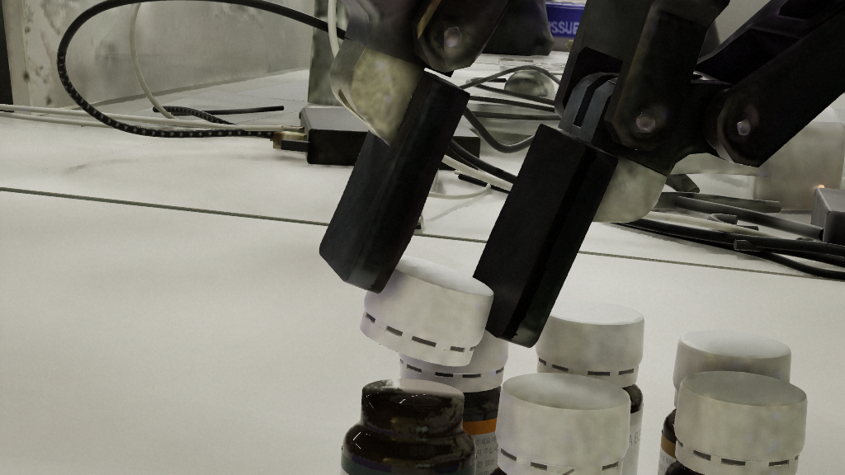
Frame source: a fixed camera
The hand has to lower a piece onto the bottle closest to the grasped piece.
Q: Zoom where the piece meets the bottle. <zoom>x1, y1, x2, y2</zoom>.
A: <zoom>300, 200, 510, 410</zoom>
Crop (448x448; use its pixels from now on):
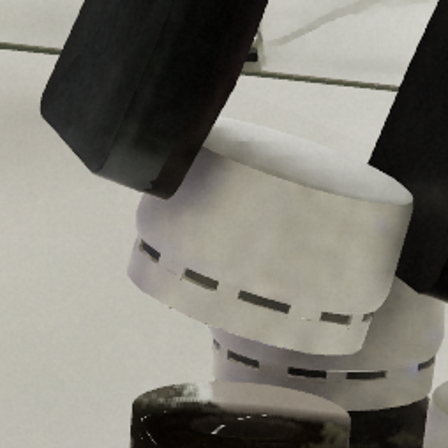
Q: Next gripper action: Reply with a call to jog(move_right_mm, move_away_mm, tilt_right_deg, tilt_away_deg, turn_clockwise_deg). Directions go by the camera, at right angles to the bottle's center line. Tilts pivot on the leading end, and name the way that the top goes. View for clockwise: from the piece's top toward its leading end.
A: jog(0.4, -2.3, -14, -1, 0)
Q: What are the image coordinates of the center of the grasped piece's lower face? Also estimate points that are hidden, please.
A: [243, 308]
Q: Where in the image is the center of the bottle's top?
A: [241, 412]
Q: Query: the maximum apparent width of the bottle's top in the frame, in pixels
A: 220 px
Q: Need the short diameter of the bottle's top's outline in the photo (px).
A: 62 px
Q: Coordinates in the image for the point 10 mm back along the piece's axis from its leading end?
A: [281, 196]
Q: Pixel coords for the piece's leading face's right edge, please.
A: [362, 346]
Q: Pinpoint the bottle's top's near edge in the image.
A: [239, 444]
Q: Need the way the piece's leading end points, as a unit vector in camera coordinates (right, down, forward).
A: [-0.31, 0.94, 0.15]
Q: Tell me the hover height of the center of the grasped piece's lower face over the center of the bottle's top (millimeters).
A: 8.3 mm
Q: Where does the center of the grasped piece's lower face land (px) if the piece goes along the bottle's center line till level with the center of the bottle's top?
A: [237, 404]
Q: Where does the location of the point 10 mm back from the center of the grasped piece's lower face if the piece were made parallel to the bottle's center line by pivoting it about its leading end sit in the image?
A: [251, 191]
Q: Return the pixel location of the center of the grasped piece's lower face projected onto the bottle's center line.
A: [248, 315]
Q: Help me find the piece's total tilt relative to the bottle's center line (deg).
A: 14 deg
